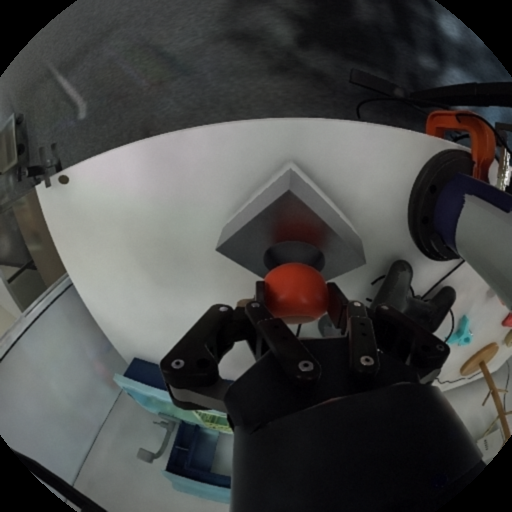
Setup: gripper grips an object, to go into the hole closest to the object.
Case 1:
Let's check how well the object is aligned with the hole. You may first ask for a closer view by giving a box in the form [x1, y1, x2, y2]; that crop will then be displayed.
[230, 220, 370, 360]
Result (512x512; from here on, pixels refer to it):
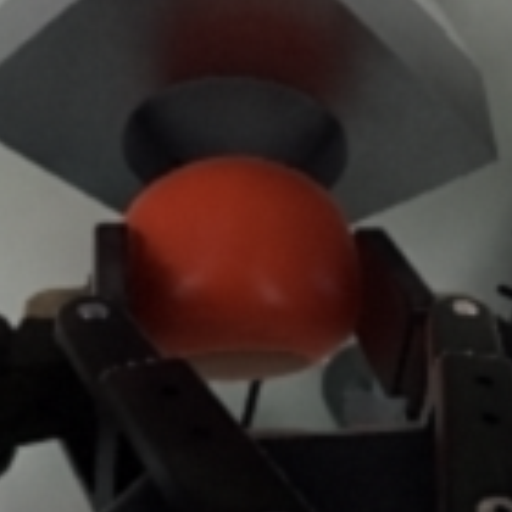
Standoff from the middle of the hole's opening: 9 mm
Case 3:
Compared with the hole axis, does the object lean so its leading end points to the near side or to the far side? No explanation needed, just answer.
Near side
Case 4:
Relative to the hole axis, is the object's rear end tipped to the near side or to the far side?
Far side
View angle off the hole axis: 53 degrees
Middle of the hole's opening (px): [234, 154]
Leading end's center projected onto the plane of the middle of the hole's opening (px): [231, 154]
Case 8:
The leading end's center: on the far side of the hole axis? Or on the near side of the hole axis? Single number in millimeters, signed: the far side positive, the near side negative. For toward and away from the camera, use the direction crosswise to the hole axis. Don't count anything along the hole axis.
0
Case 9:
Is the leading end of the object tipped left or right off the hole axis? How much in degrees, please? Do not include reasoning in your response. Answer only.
6 degrees left
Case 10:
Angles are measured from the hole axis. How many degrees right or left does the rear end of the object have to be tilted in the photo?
6° left.
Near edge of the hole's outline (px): [239, 76]
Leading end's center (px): [229, 186]
